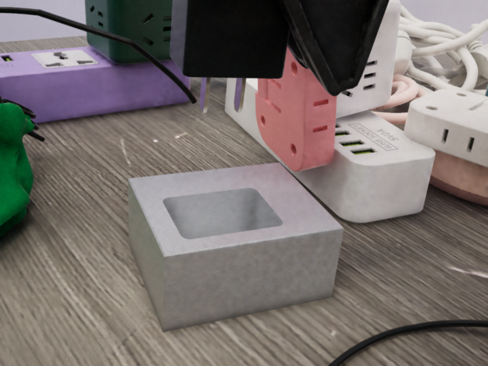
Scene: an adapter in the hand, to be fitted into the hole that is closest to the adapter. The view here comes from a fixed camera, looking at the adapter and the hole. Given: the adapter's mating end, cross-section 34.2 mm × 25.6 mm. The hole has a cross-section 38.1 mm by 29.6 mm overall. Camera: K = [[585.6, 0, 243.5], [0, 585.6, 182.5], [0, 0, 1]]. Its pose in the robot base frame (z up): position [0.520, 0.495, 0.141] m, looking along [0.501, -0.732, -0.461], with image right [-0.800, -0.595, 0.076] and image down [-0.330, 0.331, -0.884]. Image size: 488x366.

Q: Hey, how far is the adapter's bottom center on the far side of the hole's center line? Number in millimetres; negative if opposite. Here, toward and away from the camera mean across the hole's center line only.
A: 9
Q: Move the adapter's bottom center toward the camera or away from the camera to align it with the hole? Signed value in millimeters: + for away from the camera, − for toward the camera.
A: -9
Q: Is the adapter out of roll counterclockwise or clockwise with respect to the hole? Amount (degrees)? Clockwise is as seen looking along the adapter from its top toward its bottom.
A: 4° clockwise
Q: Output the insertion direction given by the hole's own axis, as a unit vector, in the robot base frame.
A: [0.00, 0.00, -1.00]
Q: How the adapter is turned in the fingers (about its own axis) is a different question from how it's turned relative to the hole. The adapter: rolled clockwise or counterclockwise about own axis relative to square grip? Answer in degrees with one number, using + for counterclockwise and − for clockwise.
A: 1
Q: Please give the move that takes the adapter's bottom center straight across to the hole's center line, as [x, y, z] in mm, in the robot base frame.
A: [-7.9, 5.7, 0.0]
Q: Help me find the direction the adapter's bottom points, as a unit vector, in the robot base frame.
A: [0.02, 0.04, -1.00]
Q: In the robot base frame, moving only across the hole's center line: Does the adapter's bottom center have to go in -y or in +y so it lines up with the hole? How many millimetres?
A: 6 mm +y
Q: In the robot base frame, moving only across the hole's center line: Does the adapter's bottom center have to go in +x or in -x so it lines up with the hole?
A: -x
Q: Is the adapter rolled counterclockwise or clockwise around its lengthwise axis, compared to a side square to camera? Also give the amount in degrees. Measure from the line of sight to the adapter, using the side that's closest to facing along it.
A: 18° counterclockwise
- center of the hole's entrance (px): (221, 211)
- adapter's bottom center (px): (220, 111)
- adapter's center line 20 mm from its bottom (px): (226, 55)
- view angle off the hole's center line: 60°
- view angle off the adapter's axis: 70°
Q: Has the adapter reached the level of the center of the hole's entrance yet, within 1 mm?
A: no
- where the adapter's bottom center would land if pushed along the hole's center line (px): (215, 198)
